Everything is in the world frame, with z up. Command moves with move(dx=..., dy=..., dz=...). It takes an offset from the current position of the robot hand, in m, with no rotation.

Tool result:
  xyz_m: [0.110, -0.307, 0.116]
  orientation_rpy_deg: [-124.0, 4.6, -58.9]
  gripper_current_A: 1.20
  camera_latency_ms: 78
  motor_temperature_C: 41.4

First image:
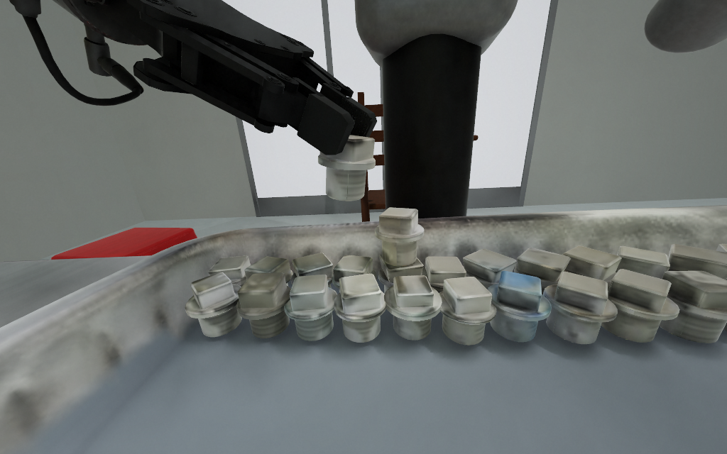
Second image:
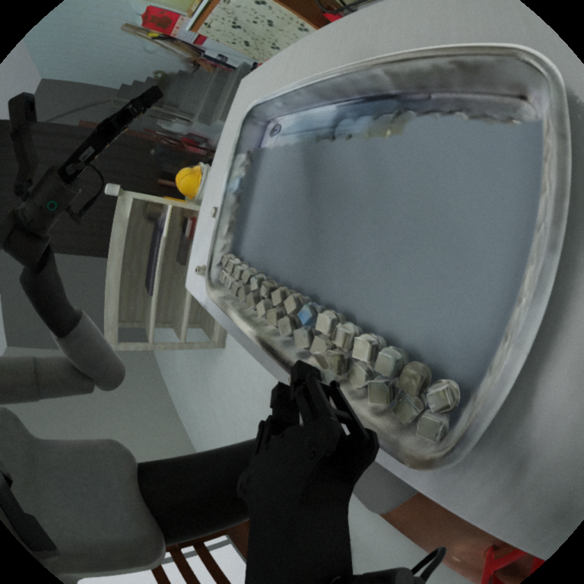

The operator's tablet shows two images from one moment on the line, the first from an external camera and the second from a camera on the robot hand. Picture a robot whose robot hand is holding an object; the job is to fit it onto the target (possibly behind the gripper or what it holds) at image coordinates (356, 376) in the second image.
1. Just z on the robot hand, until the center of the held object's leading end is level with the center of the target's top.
move(dx=0.000, dy=0.000, dz=-0.040)
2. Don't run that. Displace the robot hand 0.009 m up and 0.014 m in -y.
move(dx=0.000, dy=-0.014, dz=0.009)
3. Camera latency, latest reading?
78 ms
